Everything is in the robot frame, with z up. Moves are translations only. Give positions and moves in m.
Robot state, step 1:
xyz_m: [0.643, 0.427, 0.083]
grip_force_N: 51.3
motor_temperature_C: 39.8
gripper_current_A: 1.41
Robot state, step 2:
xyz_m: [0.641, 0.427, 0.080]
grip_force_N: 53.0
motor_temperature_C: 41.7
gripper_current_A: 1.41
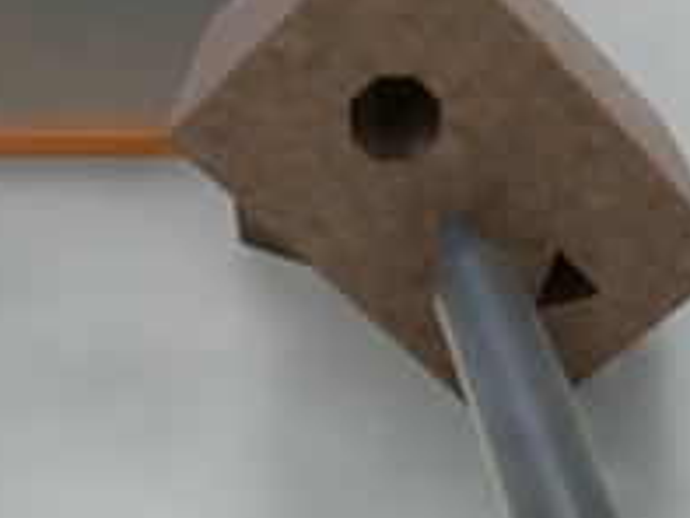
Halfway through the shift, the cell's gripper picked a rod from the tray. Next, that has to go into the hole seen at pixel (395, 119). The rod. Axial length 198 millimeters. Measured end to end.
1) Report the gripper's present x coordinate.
0.641 m

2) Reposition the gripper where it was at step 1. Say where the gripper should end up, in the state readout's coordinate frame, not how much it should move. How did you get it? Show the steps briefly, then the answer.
Now at [0.641, 0.427, 0.080]
Move by [0.002, 0.000, 0.003]
x: 0.641 + 0.002 = 0.643
y: 0.427 + 0.000 = 0.427
z: 0.080 + 0.003 = 0.083
=> [0.643, 0.427, 0.083]
